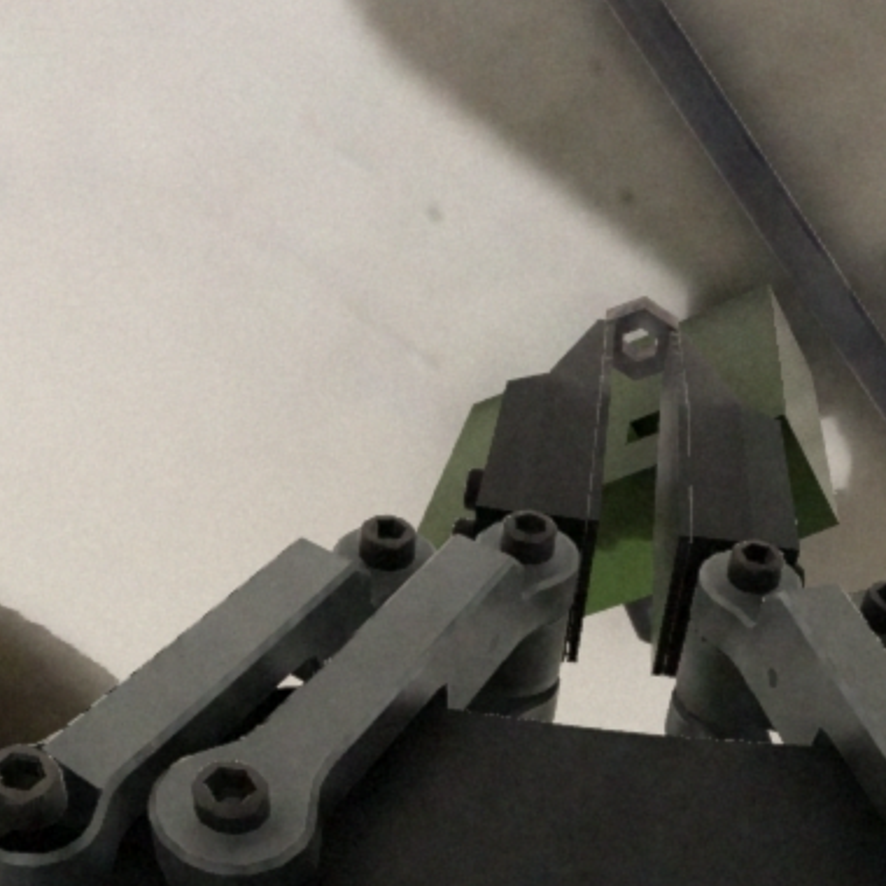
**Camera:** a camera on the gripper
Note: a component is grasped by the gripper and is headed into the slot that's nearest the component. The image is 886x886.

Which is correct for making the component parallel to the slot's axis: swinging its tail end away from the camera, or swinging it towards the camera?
Away
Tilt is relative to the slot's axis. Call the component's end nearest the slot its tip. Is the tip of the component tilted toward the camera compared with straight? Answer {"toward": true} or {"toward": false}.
{"toward": false}
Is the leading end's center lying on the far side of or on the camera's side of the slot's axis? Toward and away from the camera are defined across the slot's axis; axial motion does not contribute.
Camera's side
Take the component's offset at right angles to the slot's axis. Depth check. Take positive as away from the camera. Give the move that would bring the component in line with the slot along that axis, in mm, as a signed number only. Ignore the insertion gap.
+2.5
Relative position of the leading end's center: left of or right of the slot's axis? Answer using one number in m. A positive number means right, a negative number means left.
0.0003
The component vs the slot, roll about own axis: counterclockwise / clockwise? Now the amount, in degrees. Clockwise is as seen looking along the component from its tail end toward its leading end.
Clockwise, 1 degree
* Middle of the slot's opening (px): (675, 414)
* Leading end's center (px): (654, 367)
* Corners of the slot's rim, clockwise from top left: (629, 421), (724, 383), (725, 405), (625, 445)
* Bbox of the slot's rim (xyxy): [625, 383, 725, 445]
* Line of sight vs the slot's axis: 67 degrees
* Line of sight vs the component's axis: 63 degrees
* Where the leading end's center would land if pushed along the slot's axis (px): (680, 419)
